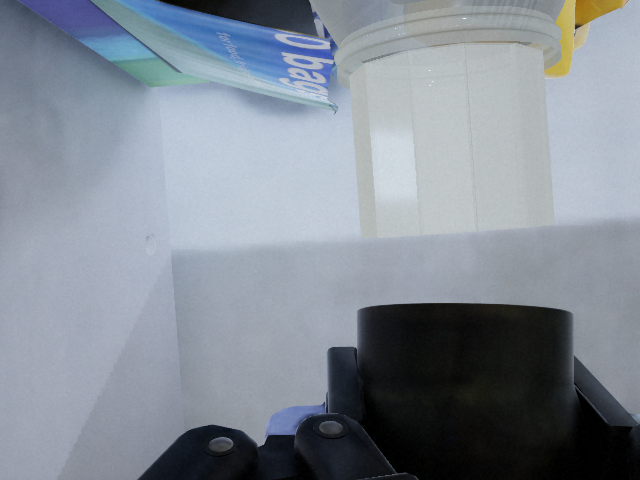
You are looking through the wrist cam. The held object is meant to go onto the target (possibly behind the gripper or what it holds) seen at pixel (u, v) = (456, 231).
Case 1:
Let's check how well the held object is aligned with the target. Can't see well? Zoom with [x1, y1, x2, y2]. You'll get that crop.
[280, 140, 620, 480]
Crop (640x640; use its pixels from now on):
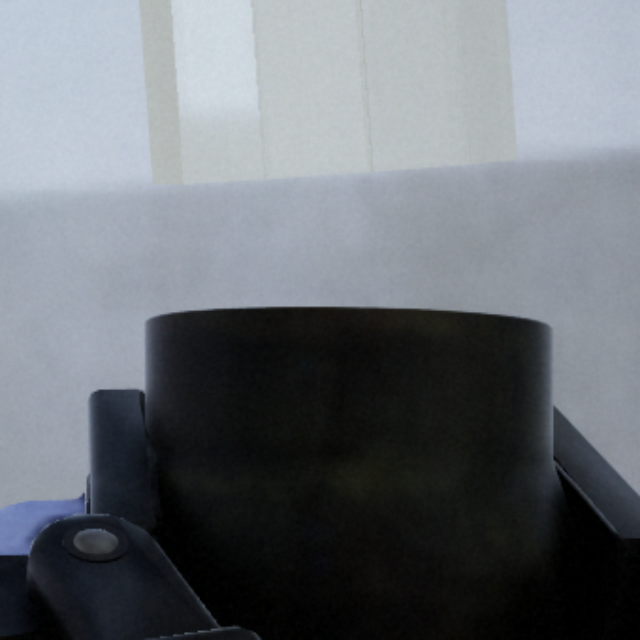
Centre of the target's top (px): (331, 172)
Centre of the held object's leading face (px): (342, 323)
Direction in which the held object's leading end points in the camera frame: [0.02, -0.98, 0.18]
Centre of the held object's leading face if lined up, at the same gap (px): (342, 325)
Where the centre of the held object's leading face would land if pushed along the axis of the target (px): (331, 172)
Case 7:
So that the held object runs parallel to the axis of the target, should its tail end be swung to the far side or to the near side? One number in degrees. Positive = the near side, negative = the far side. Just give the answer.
-12
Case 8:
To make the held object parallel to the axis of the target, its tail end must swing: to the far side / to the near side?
Far side
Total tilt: 13 deg
